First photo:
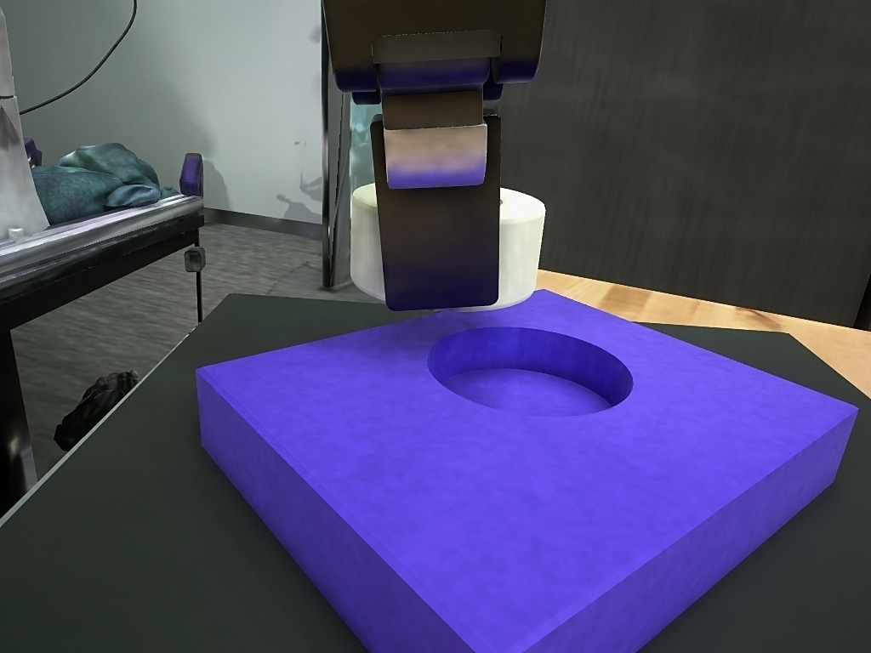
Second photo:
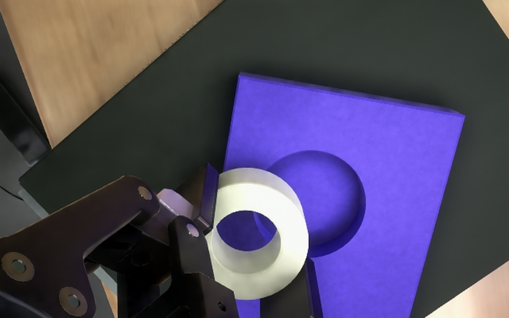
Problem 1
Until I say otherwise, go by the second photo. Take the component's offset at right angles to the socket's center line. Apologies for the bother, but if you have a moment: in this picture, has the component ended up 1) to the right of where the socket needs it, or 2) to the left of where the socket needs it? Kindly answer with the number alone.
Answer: 2
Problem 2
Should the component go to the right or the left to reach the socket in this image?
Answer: The right
